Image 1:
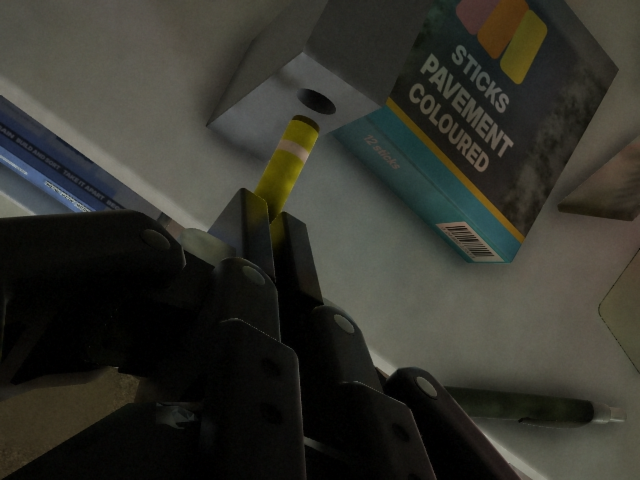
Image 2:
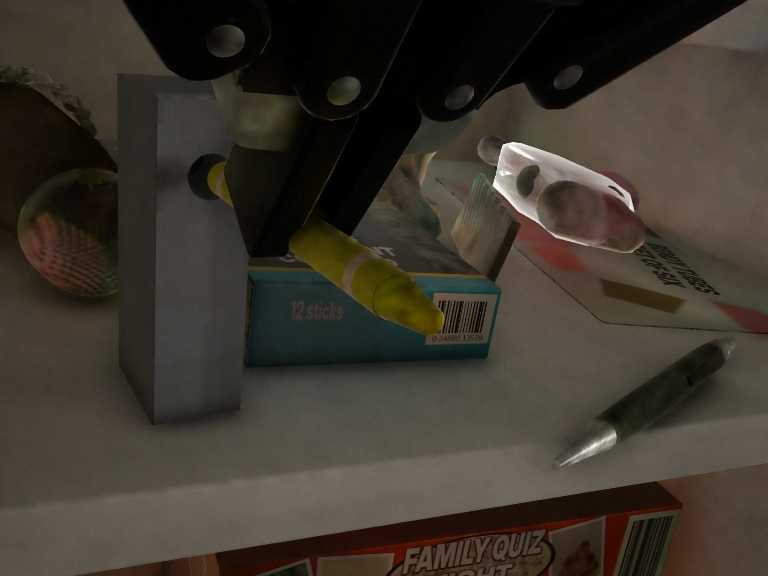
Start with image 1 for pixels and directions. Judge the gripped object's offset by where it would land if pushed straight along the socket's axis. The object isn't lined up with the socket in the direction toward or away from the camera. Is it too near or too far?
Too near
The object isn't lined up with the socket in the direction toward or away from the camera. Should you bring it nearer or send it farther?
Farther
